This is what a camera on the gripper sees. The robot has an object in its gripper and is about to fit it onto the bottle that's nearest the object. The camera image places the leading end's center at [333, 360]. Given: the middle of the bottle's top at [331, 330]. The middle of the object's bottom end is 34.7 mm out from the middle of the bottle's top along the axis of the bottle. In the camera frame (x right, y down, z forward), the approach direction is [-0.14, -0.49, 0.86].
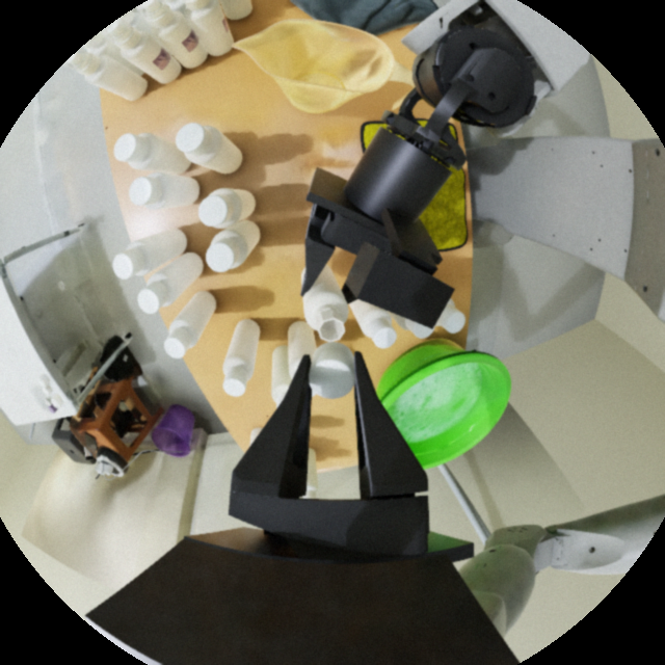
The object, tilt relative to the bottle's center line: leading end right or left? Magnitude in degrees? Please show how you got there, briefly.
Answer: Leading end at [333, 360]
20 mm back along its center line: [331, 378]
If it were straight, that would be at [338, 382]
The difference has a component of 5.5 px left
At about 1.87 px/mm, that's 5.5 / 1.87 = 2.9 mm
Its tail end leans asin(2.9 / 20) = 8° that way, so its leading end points right
Answer: Right, 8°

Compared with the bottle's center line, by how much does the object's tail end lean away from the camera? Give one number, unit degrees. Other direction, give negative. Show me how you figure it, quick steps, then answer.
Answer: Leading end at [333, 360]
20 mm back along its center line: [331, 378]
If it were straight, that would be at [338, 382]
The difference has a component of 4.9 px toward the camera
At about 1.41 px/mm, that's 4.9 / 1.41 = 3.5 mm
Its tail end leans asin(3.5 / 20) = 10° that way, so its leading end points away from the camera
Answer: -10

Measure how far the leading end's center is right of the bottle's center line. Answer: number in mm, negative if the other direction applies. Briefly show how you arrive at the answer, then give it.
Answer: Leading end at [333, 360], bottle at [331, 330]
Gap along the axis ≈ 34.7 mm
Pushed straight on, it lands at [326, 332]
Its miss has a component of 5.8 px left
Scale that way ≈ 1.41 px/mm
Offset = 5.8 / 1.41 = 4.1 mm
Answer: -4.1

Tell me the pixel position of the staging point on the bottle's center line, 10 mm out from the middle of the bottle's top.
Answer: [333, 337]

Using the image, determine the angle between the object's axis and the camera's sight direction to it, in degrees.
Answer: 28°

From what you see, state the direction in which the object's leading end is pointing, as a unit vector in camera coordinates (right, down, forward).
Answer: [0.04, -0.37, 0.93]

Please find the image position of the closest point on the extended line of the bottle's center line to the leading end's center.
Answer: [339, 358]

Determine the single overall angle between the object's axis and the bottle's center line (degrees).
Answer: 13°
